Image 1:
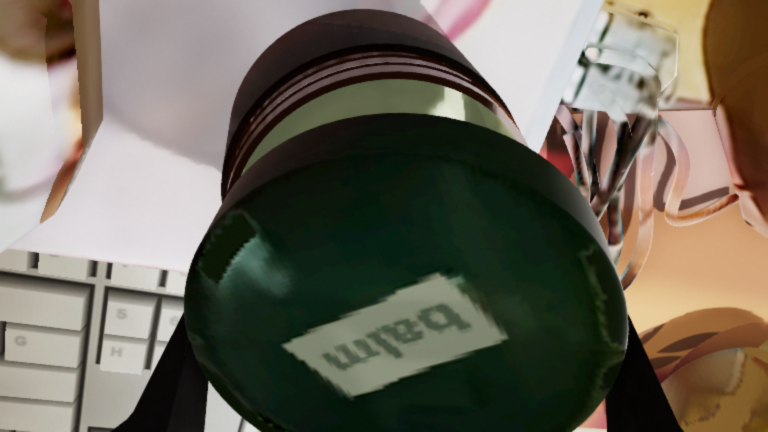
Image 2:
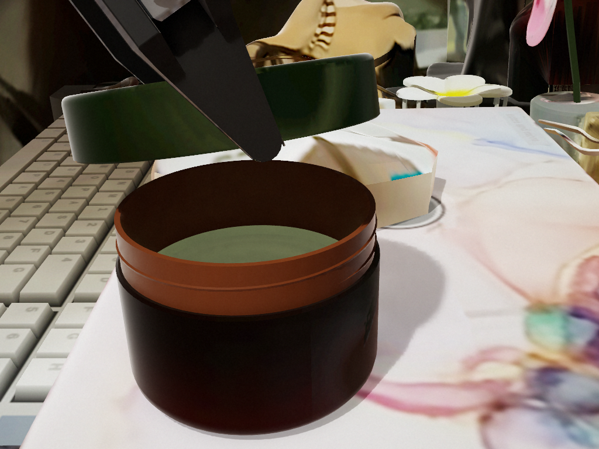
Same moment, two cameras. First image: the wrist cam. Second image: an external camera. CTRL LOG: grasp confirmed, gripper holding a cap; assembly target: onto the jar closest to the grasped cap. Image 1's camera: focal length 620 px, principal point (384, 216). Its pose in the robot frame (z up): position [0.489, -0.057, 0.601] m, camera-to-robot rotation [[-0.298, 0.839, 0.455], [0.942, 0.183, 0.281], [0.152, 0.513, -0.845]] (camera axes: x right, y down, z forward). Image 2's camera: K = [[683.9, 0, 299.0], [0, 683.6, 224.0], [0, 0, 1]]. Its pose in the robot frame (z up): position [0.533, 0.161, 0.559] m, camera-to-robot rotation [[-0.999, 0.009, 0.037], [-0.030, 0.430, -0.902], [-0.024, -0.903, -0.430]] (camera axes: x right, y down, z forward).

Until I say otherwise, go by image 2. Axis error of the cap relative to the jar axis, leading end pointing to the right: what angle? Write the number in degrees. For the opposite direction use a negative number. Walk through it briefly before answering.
Leading end at (229, 134)
10 mm back along its center line: (223, 97)
If it were straight, that would be at (226, 98)
The difference has a component of 3.6 px to the left
At about 3.82 px/mm, that's 3.6 / 3.82 = 0.9 mm
Its back end leans asin(0.9 / 10) = 5° that way, so its leading end points to the right
Final answer: 5
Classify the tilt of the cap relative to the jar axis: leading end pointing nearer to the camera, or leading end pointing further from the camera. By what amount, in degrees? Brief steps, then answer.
If it were straight, the cap would be seen about 72° from end-on
It's seen about 85° from end-on
Its back end leans 85 - 72 = 13° further from the camera, so its leading end points nearer to the camera
Final answer: 13° nearer
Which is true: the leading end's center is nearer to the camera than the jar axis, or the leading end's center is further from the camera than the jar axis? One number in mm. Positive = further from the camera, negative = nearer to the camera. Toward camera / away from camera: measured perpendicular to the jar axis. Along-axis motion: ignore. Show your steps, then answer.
Image 2: leading end at (229, 134), jar at (246, 203)
Image 1: leading end at (404, 294), jar at (386, 226)
Let g be the gap along the axis, d the offset away from image 2's camera, and s the offset to the right in image 2
s ≈ -3.3 mm
In image 2 it looks 18.8 mm out along the axis: 0.92 g + 0.4 d = 18.8
In image 1 it looks -0.5 mm across the axis (right is positive): -0.91 d + 0.41 s = -0.5
Solving: g = 20.8 mm, d = -0.9 mm
Final answer: -0.9
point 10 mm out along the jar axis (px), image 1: (394, 250)
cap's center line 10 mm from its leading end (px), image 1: (401, 329)
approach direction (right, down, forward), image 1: [-0.15, -0.51, 0.84]
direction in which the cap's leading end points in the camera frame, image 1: [0.09, -0.56, 0.82]
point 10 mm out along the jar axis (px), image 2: (244, 170)
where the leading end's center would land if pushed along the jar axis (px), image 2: (234, 206)
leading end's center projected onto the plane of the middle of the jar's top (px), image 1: (388, 238)
